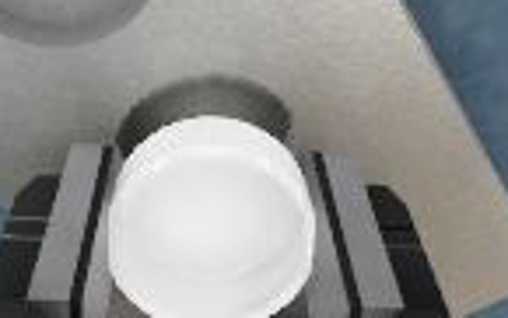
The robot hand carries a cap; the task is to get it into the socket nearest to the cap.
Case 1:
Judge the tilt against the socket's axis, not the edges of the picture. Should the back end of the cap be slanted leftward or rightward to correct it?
It should be slanted rightward.
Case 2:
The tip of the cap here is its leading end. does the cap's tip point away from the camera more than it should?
yes
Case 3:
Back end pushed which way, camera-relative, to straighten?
Away from the camera.
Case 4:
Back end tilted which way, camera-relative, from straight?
Toward the camera.
